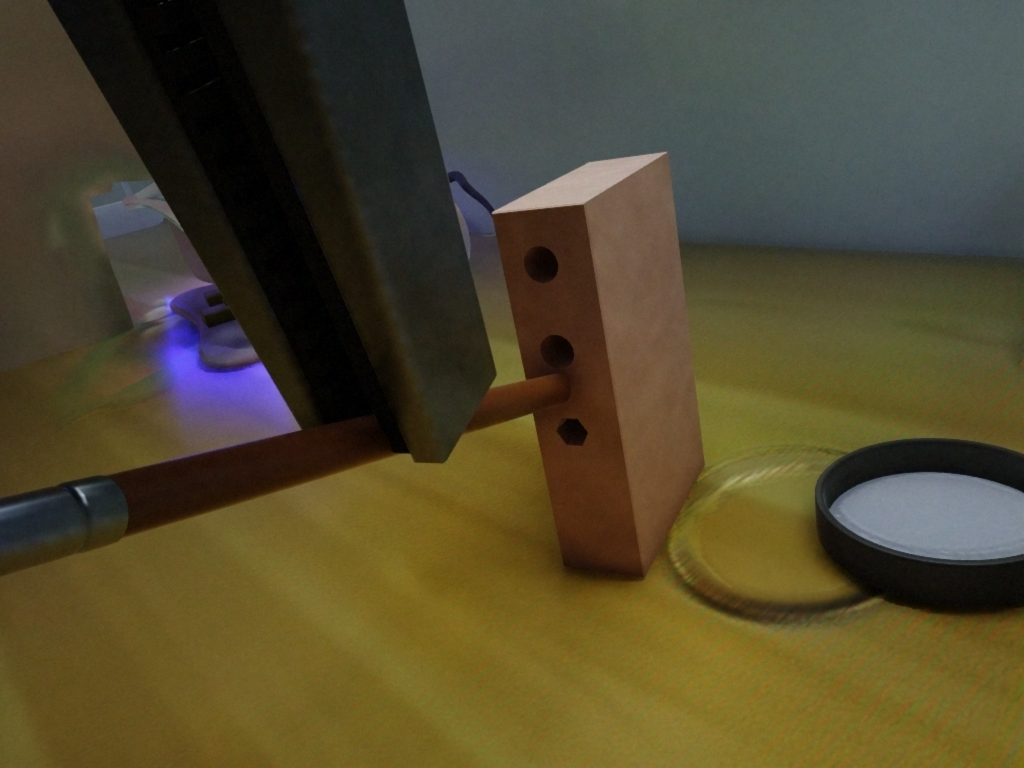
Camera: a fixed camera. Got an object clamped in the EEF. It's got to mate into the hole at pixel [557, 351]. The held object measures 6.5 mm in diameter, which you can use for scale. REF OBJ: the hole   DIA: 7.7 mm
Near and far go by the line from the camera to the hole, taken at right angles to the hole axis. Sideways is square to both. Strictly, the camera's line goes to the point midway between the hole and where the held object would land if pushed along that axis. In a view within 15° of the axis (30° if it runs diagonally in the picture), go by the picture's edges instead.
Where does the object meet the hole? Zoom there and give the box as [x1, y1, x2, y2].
[500, 310, 670, 480]
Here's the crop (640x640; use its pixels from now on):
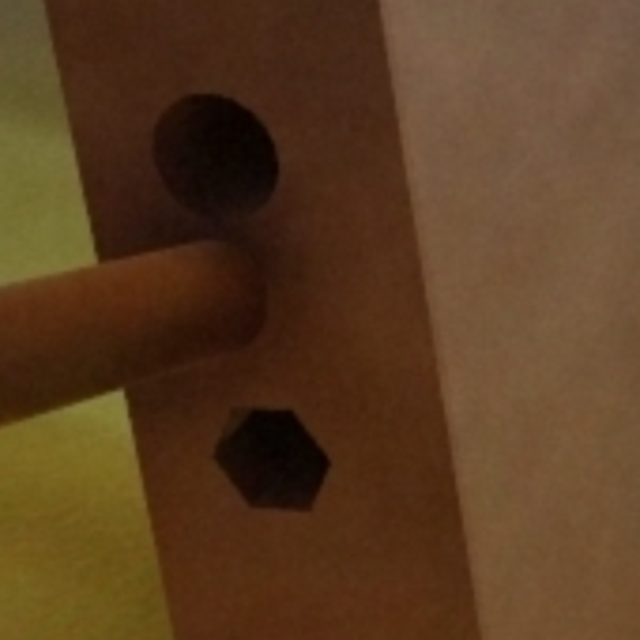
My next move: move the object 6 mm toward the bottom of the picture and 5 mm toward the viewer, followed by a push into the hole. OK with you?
Not yet. That move goes the wrong way. Swing the object's rear end 12 degrees toward the bottom of the picture and 16 degrees away from the viewer, pivoting on its leading end. Shift the object 6 mm toward the top of the picture and 5 mm toward the viewer. Then push it straight in.
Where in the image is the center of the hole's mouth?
(214, 157)
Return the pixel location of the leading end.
(219, 297)
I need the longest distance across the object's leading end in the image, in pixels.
116
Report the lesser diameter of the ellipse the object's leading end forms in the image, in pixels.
107
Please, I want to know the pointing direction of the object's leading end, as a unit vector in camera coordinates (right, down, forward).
[0.42, -0.09, 0.90]
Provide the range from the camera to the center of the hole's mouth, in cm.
16.6 cm
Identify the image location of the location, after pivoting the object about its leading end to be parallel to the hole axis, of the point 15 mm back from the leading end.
(102, 417)
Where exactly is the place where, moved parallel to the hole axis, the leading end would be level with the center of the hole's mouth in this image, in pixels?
(230, 286)
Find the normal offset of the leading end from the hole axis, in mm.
8
